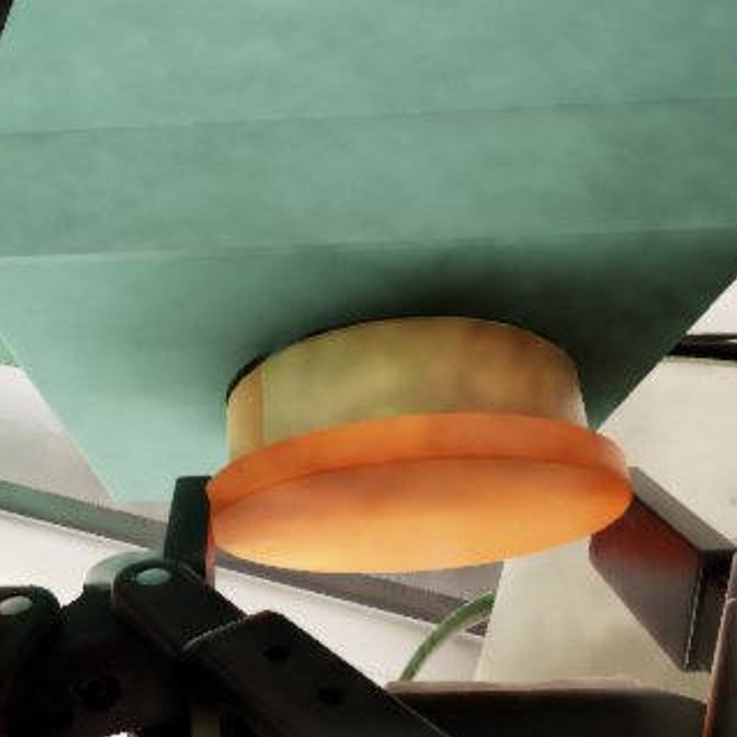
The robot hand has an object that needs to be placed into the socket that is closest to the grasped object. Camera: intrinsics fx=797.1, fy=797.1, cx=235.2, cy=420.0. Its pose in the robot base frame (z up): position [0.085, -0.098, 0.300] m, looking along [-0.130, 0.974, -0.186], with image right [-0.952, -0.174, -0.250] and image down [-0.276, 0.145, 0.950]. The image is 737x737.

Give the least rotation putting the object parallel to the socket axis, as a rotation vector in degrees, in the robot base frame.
[-1, 1, 0]

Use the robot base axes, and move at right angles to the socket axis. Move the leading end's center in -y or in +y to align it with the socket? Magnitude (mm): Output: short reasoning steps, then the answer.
Move right ≈ 0.0 mm, along [-0.88, -0.38, -0.29]
Move away from the camera ≈ 3.7 mm, along [-0.43, 0.89, 0.14]
y: 0.0 × -0.38 + 3.7 × 0.89 = 3.3 mm
So: +y, 3.3 mm

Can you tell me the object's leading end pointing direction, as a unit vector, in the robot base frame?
[0.22, 0.26, -0.94]

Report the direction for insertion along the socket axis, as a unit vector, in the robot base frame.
[0.21, 0.25, -0.95]

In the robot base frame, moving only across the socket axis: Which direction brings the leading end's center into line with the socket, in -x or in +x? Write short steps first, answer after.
Move right ≈ 0.0 mm, along [-0.88, -0.38, -0.29]
Move away from the camera ≈ 3.7 mm, along [-0.43, 0.89, 0.14]
x: 0.0 × -0.88 + 3.7 × -0.43 = -1.6 mm
So: -x

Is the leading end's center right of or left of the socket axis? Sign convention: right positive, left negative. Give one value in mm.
0.0

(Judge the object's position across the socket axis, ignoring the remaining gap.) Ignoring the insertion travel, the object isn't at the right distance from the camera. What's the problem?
It's too close to the camera.

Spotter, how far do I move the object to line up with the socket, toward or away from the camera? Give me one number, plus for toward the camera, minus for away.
-3.7 mm

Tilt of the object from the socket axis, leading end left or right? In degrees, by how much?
Left, 1 degree

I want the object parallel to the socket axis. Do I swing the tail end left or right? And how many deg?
Left, 1 degree
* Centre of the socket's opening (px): [395, 400]
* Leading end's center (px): [395, 398]
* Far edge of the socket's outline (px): [400, 458]
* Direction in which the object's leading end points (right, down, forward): [-0.02, -0.92, 0.39]
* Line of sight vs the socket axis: 66 degrees
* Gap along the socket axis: 1.0 mm
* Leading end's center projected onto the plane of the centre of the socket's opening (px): [394, 393]
